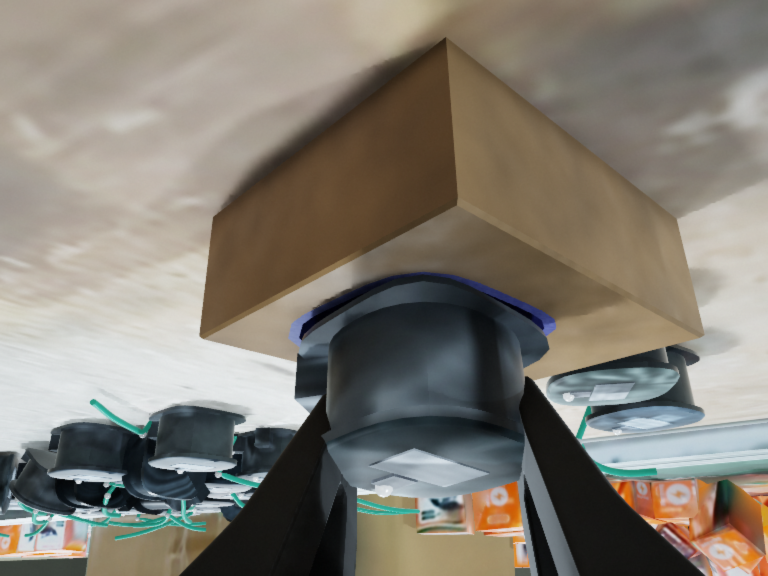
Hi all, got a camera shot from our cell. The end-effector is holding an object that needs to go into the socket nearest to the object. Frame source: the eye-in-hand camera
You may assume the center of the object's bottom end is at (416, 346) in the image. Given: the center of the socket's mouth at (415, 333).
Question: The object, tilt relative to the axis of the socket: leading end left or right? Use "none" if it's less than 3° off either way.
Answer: none
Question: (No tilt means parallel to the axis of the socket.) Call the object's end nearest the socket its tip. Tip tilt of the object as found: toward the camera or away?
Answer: As found, the tip is tilted 9° away from the camera.
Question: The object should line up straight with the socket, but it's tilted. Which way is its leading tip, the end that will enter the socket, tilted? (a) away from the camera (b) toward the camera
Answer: a
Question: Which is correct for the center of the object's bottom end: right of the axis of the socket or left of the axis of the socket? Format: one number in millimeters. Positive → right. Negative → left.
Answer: 0
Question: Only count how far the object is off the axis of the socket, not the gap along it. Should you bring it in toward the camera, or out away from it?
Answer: Out away from it
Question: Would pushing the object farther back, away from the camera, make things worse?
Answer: No
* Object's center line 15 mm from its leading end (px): (420, 431)
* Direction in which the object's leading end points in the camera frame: [-0.01, -0.84, 0.55]
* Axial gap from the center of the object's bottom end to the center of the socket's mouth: 4 mm
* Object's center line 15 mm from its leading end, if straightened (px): (419, 435)
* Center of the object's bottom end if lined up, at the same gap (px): (416, 353)
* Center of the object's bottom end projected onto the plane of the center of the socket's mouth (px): (415, 325)
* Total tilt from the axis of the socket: 9°
